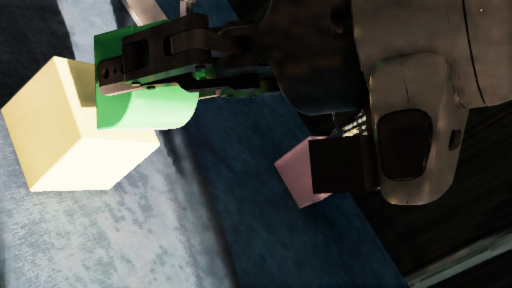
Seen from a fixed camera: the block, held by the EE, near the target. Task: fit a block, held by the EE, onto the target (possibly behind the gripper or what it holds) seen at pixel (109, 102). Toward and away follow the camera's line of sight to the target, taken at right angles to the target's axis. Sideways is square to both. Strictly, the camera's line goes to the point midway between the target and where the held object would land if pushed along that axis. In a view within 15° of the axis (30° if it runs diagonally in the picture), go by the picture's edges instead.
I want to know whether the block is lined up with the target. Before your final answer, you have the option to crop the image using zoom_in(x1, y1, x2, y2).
zoom_in(0, 40, 200, 240)
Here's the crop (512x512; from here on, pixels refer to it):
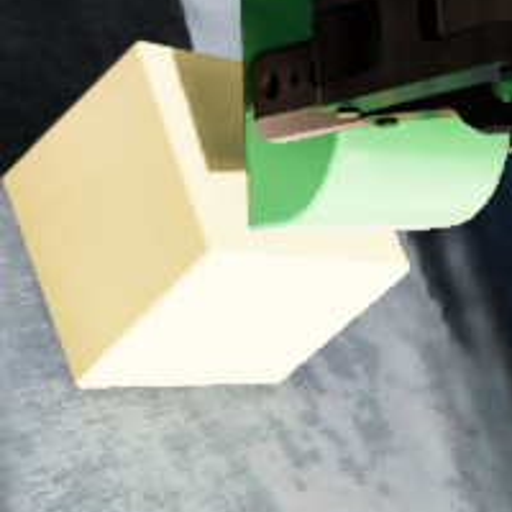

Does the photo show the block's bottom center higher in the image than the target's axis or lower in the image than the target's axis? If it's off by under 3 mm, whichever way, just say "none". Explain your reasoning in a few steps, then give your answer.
Bottom at (335, 117), target at (279, 158)
Gap along the axis ≈ 24.5 mm
Pushed straight on, it lands at (282, 167)
Its miss has a component of 8.4 px toward the bottom of the picture
Scale that way ≈ 3.63 px/mm
Offset = 8.4 / 3.63 = 2.3 mm
So: none

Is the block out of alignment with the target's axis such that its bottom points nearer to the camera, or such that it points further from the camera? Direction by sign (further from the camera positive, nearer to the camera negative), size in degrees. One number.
17

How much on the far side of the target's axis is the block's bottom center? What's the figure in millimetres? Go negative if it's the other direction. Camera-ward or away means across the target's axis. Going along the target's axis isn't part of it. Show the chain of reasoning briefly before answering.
Bottom at (335, 117), target at (279, 158)
Gap along the axis ≈ 24.5 mm
Pushed straight on, it lands at (282, 167)
Its miss has a component of 4.1 px nearer to the camera
Scale that way ≈ 2.06 px/mm
Offset = 4.1 / 2.06 = 2.0 mm
So: -2.0

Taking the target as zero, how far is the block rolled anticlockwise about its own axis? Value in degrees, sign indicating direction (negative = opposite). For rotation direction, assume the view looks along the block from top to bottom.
4

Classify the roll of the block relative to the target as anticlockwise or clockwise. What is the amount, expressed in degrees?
4 degrees anticlockwise

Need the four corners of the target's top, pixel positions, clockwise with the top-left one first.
(129, 35), (330, 78), (413, 269), (215, 259)

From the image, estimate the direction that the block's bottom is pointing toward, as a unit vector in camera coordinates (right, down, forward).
[-0.85, 0.07, 0.52]

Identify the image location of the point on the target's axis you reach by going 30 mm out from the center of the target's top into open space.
(344, 97)

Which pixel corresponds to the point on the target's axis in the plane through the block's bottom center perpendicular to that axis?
(332, 108)

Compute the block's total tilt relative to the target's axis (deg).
28
